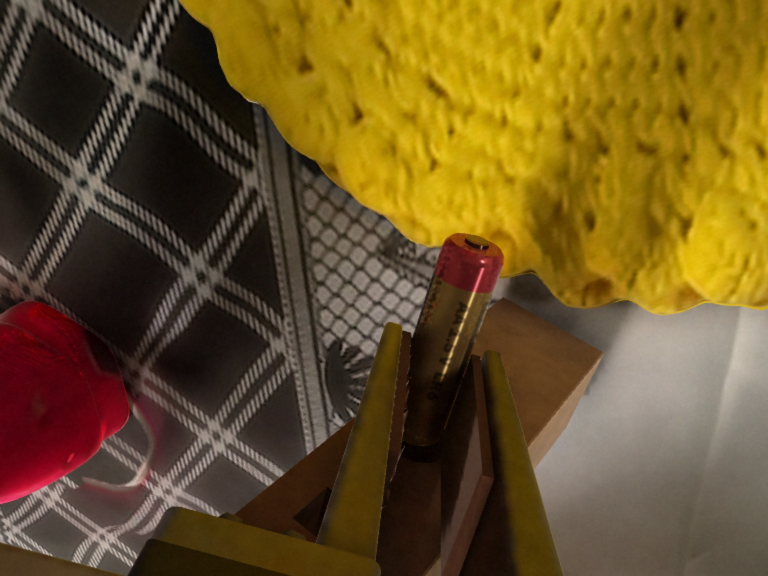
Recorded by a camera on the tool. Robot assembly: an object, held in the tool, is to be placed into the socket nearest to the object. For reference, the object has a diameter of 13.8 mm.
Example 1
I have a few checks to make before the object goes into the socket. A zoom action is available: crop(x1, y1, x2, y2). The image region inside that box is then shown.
crop(270, 260, 560, 550)
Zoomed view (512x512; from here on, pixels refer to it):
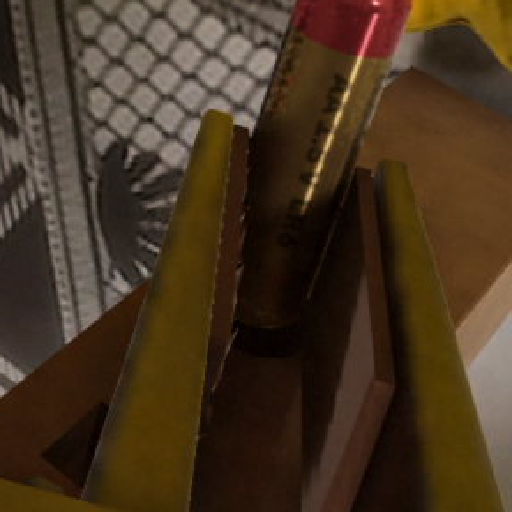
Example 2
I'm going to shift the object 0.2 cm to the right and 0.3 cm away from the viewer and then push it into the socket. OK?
No. Swing the object's back end 9° toward the viewer, pivoting on its leading end. Then make that move, and slide it straight in.
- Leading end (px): [252, 299]
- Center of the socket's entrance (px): [259, 312]
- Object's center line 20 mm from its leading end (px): [294, 175]
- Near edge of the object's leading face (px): [242, 326]
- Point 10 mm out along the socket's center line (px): [278, 260]
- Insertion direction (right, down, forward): [-0.23, 0.81, 0.53]
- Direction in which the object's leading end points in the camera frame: [-0.26, 0.88, 0.40]
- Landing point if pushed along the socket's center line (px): [244, 321]
